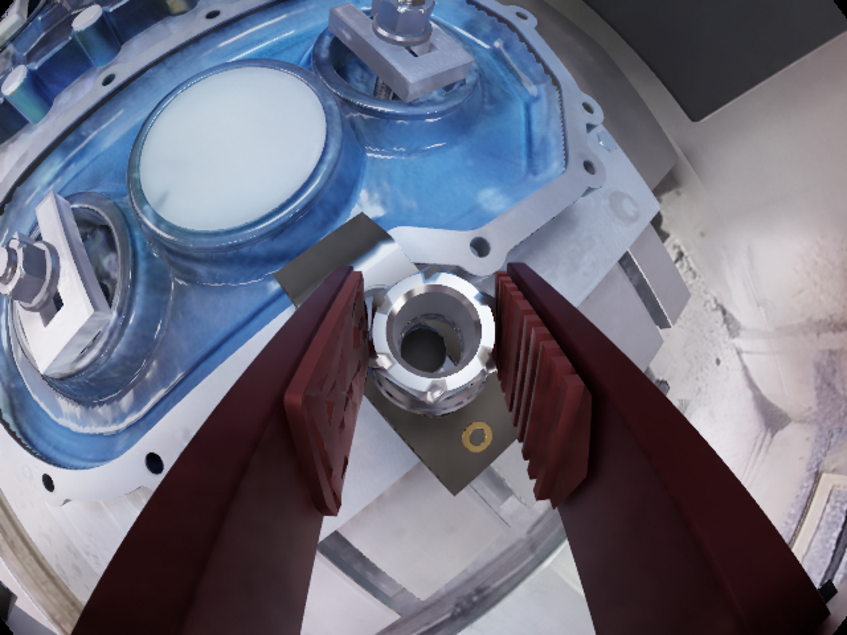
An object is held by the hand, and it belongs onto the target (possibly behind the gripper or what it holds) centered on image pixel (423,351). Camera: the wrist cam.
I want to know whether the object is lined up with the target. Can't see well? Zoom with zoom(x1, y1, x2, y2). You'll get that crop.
zoom(350, 240, 530, 420)
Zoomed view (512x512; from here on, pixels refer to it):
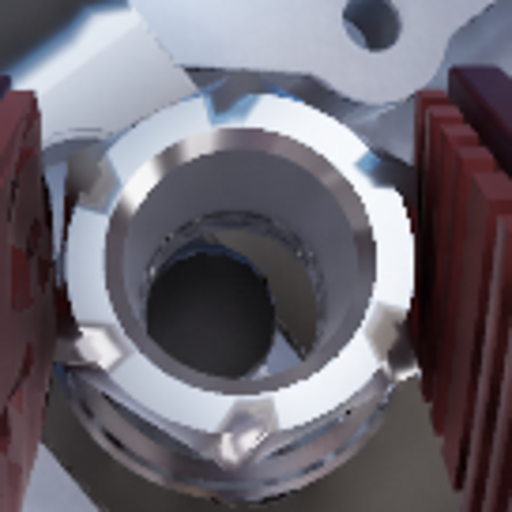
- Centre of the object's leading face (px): [231, 314]
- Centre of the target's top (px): [210, 319]
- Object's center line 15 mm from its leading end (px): [236, 285]
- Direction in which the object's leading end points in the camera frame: [0.00, 0.23, 0.97]
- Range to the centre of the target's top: 9.4 cm
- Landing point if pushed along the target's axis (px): [216, 316]
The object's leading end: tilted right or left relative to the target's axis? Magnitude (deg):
Right, 13°
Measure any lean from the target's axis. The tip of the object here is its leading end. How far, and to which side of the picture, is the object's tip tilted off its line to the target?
13° to the right
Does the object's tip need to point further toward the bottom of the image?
No
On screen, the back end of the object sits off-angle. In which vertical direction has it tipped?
Up
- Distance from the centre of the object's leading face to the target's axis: 0.6 mm
